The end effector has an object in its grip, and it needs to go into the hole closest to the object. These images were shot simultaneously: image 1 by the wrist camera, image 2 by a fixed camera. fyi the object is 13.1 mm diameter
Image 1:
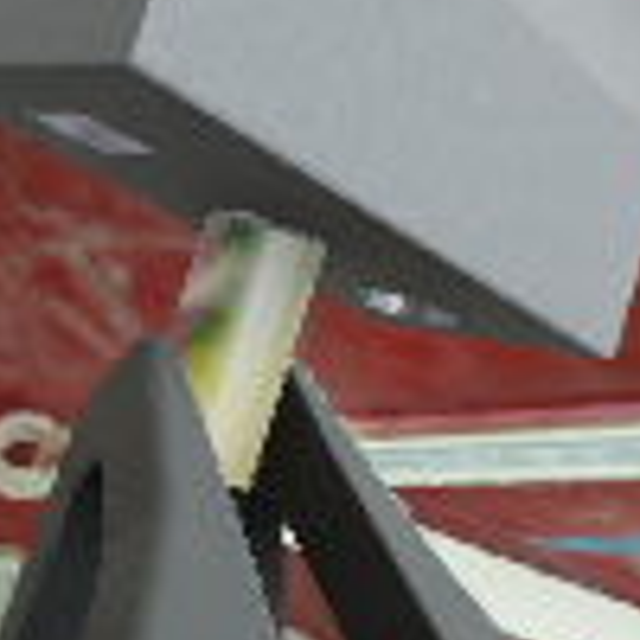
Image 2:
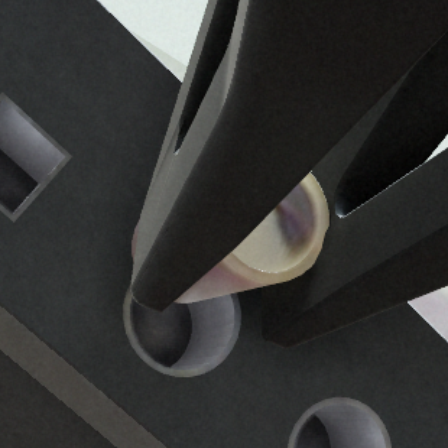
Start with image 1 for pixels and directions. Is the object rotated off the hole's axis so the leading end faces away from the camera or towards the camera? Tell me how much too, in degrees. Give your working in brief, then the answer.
If it were straight, the object would be seen about 79° from end-on
It's seen about 80° from end-on
Its rear end leans 80 - 79 = 1° away from the camera, so its leading end points towards the camera
Answer: 1° towards
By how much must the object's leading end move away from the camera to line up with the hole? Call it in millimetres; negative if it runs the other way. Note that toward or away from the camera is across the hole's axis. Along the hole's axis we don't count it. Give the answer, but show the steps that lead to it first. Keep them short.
Image 1: leading end at (264, 236), hole at (267, 231)
Image 2: leading end at (181, 250), hole at (183, 314)
Let g be the gap along the axis, d the offset away from image 1's camera, and s the offset to the right in image 1
s ≈ -0.1 mm
In image 1 it looks 0.6 mm out along the axis: 0.98 g + 0.2 d = 0.6
In image 2 it looks -7.8 mm across the axis (down is positive): 0.99 d + 0.16 s = -7.8
Solving: g = 2.2 mm, d = -7.9 mm
Answer: 7.9
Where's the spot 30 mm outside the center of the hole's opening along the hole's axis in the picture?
(189, 480)
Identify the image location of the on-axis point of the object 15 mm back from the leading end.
(223, 366)
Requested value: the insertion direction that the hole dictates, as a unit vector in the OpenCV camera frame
[0.30, -0.95, 0.08]
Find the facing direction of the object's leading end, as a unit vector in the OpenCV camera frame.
[0.30, -0.95, 0.06]
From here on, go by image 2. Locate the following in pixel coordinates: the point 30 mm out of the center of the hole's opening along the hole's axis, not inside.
(283, 288)
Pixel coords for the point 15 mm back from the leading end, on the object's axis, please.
(226, 233)
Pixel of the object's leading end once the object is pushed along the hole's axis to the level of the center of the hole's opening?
(176, 253)
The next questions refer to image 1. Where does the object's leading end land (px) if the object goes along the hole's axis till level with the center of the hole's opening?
(270, 217)
